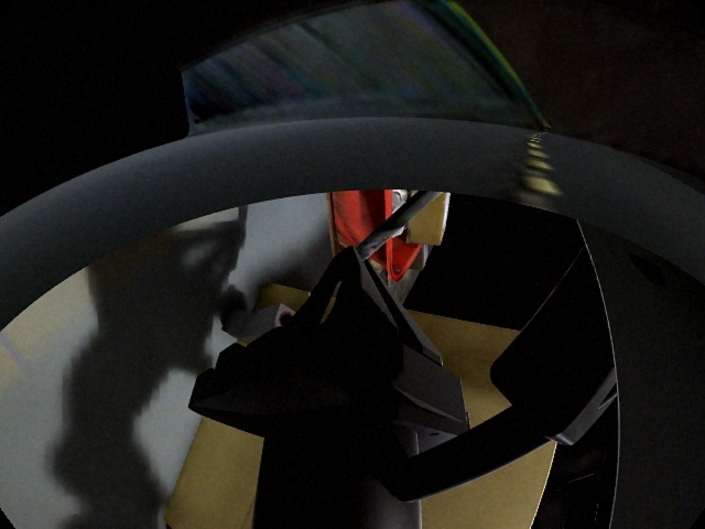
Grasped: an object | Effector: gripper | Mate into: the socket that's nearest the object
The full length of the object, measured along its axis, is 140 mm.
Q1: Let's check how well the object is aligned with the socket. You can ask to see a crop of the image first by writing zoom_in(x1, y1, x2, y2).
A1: zoom_in(220, 230, 340, 350)
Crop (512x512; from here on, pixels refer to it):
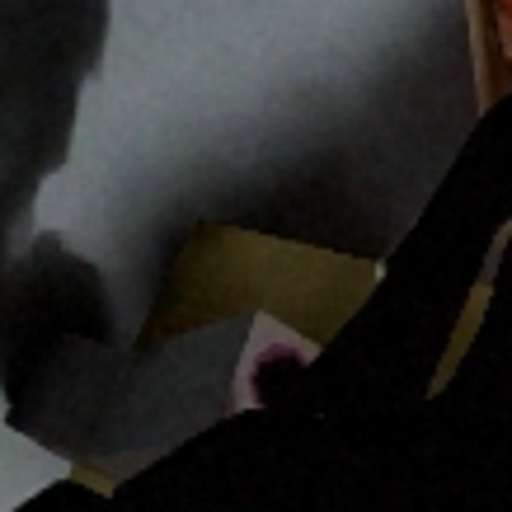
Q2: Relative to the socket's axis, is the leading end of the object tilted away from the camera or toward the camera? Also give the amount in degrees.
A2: Can't tell exactly from this view: somewhere between 33 degrees toward and 0 degrees. A closer look or another angle would help.
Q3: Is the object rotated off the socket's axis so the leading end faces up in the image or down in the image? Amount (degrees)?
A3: Hard to tell from this view: somewhere between 10 degrees down and 43 degrees down. A closer look or another angle would help.
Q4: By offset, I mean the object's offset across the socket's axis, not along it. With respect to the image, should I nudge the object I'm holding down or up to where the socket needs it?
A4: down
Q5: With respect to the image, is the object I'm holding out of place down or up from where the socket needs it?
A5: up
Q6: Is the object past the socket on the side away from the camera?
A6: Yes
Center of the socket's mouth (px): (283, 384)
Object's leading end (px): (392, 280)
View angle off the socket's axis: 34 degrees
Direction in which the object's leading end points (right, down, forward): [-0.71, 0.62, 0.32]
